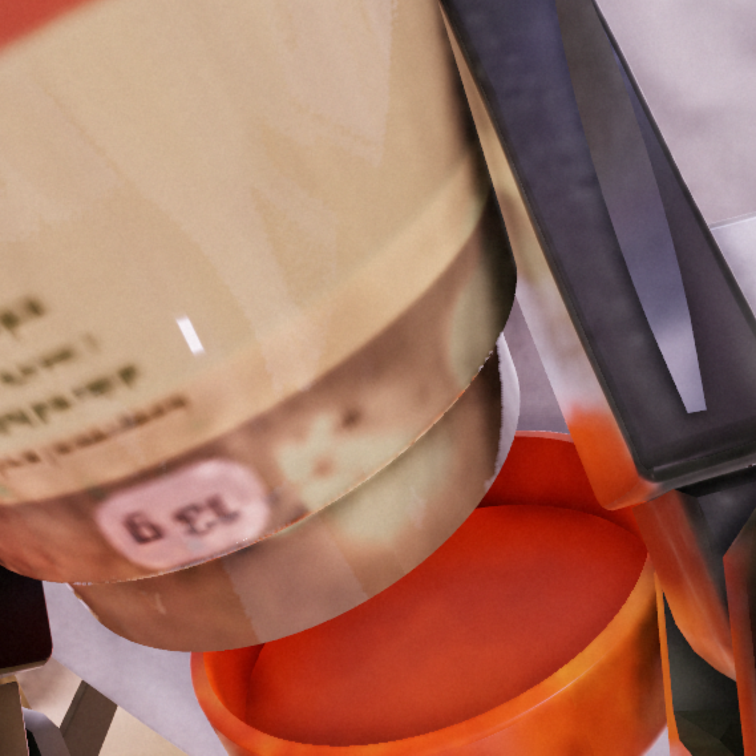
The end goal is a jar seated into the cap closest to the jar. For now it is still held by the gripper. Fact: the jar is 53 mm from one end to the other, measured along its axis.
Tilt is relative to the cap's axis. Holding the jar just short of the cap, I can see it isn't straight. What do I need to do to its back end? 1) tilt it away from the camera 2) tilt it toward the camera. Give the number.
1
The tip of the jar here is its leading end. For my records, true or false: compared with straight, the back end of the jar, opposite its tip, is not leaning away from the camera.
True
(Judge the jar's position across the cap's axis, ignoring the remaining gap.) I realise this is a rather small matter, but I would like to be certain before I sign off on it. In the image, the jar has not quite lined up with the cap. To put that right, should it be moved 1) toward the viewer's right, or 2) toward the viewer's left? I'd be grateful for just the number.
1
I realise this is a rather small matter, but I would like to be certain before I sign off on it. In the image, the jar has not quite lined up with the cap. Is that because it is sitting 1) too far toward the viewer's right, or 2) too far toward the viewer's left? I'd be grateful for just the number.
2
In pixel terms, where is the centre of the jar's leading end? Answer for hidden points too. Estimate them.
(280, 442)
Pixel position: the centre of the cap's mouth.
(408, 557)
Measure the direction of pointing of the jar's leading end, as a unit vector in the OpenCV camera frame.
[0.41, 0.77, 0.50]
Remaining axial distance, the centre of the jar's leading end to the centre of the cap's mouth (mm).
15 mm
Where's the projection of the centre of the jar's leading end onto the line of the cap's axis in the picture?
(342, 414)
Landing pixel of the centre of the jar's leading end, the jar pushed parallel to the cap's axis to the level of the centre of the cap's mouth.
(349, 583)
